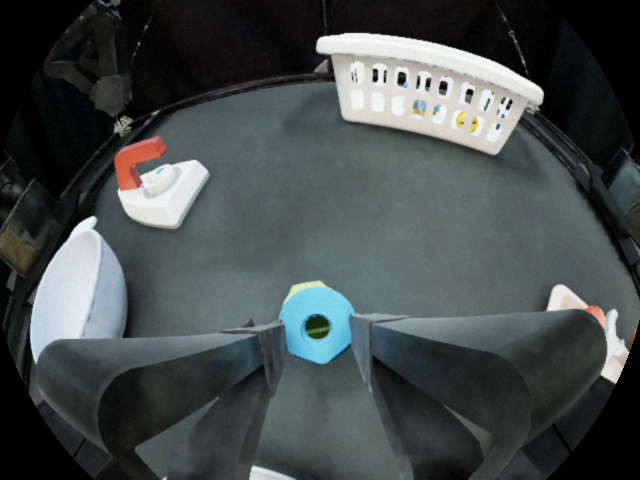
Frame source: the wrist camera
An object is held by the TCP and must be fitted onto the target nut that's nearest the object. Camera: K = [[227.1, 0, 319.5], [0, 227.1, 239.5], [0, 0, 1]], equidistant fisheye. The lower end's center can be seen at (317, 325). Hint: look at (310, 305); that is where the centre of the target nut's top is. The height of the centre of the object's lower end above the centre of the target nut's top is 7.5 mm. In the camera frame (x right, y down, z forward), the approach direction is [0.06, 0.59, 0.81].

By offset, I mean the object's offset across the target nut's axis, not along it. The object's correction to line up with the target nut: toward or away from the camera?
Away
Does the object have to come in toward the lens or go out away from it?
out
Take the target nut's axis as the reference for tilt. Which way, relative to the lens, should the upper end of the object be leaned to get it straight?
Away from the lens
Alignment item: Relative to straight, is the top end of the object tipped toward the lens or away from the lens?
The top end is tipped 23° toward the lens.
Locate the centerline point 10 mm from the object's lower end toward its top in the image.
(317, 329)
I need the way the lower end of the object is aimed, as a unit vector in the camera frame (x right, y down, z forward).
[0.01, 0.23, 0.97]
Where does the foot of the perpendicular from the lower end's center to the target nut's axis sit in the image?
(308, 299)
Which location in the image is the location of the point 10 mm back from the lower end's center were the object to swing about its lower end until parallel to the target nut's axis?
(315, 319)
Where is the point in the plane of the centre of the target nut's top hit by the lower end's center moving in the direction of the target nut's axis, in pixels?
(318, 329)
